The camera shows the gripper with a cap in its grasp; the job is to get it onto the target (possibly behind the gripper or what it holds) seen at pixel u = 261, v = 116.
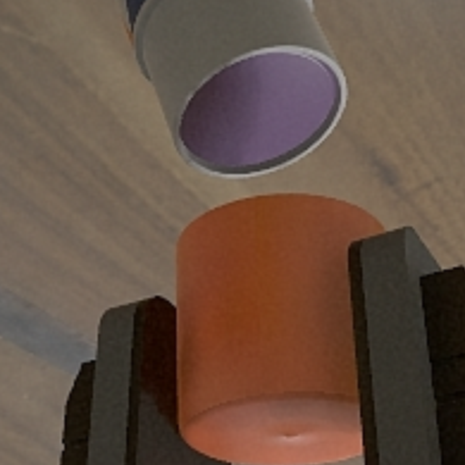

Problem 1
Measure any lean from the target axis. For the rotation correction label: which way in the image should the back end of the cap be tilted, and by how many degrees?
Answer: Right, 16.5°
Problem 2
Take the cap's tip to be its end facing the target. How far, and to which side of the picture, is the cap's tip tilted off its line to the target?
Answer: 16.5° to the right
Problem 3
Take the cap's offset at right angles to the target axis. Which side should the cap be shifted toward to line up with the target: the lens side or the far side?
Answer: the lens side
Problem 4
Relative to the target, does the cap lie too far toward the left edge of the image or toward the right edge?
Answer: It lies too far toward the left edge.
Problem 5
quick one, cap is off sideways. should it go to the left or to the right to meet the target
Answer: to the right
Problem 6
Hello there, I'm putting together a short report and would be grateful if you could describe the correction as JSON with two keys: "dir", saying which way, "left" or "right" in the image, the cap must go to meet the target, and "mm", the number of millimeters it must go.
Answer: {"dir": "right", "mm": 4}
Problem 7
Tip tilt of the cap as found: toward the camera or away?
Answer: As found, the tip is tilted 2.3° toward the camera.
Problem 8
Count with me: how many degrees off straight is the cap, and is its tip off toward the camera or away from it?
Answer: 2.3 degrees, toward the camera.
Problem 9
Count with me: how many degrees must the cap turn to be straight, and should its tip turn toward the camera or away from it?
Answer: 2.3 degrees, away from the camera.
